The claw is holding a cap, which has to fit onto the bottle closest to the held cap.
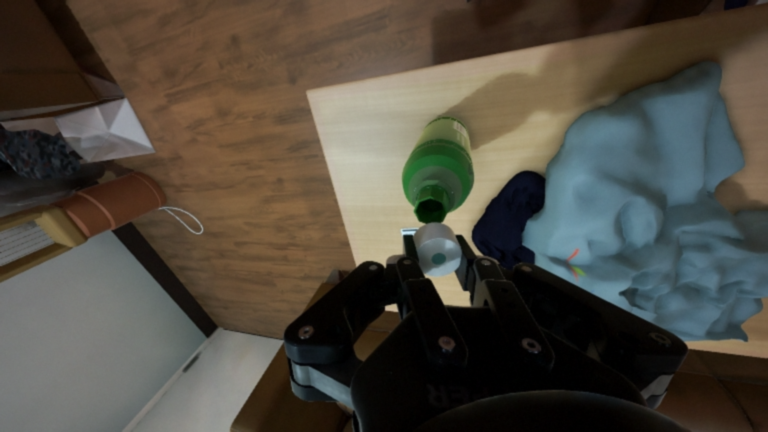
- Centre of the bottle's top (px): [430, 211]
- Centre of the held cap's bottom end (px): [433, 240]
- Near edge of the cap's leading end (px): [436, 221]
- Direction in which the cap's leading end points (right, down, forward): [0.02, -0.46, 0.89]
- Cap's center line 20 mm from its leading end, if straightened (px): [430, 259]
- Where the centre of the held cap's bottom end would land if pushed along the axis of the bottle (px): [435, 227]
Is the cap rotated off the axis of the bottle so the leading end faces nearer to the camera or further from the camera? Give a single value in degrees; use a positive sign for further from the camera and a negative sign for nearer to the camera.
6
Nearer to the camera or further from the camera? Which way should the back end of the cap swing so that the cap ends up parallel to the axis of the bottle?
Further
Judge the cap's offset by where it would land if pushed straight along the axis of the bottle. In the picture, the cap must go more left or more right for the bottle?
More left
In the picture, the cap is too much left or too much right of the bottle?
Too much right
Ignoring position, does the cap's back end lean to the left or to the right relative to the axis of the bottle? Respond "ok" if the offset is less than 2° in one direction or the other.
Right
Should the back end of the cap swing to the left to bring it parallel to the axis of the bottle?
Yes
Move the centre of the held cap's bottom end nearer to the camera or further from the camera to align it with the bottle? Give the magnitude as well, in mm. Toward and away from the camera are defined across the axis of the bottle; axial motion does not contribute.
Nearer, 13 mm
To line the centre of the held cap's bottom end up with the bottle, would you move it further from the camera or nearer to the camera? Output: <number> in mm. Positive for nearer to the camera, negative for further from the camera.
13
